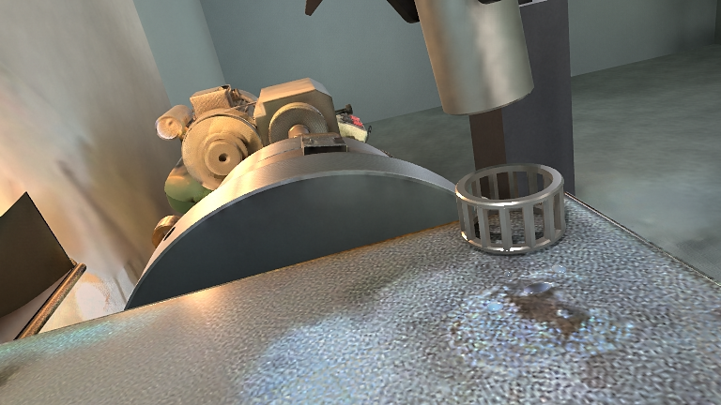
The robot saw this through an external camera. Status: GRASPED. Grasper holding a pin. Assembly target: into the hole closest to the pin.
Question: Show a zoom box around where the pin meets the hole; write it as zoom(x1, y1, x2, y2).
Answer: zoom(280, 0, 640, 360)
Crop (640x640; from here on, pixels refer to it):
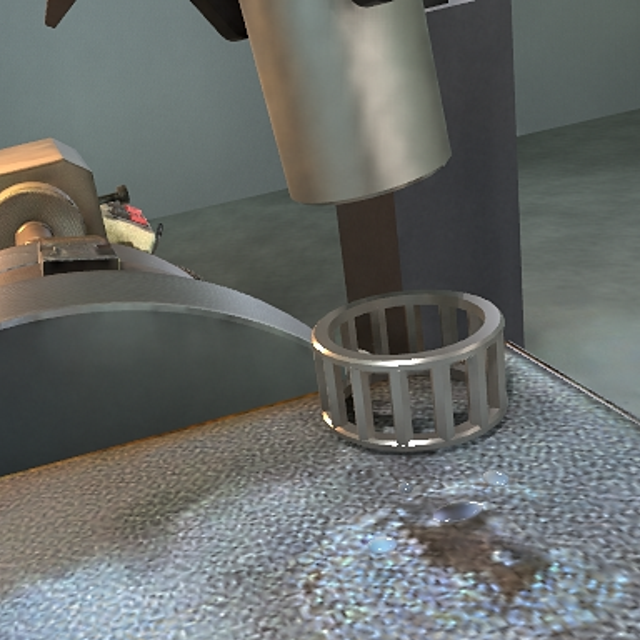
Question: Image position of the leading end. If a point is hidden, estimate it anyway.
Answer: [369, 178]
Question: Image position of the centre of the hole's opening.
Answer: [403, 322]
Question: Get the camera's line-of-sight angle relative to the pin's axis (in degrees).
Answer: 76 deg
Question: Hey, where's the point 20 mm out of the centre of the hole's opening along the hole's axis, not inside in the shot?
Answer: [389, 176]
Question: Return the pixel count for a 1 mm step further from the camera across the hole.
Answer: 2.9
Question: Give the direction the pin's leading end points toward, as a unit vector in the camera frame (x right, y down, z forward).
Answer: [0.31, 0.88, 0.36]
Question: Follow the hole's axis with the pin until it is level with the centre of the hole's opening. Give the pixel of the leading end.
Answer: [385, 327]
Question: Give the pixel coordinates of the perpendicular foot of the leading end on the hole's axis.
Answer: [389, 173]
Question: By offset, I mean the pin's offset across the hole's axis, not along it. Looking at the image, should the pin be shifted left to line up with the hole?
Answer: No
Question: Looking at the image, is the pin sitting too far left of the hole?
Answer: Yes
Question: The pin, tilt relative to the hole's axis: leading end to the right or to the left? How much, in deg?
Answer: right, 6 deg
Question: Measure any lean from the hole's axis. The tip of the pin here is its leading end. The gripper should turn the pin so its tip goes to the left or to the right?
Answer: So the tip goes to the left.
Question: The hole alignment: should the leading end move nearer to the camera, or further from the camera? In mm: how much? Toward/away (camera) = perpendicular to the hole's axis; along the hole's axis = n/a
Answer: further, 0.8 mm
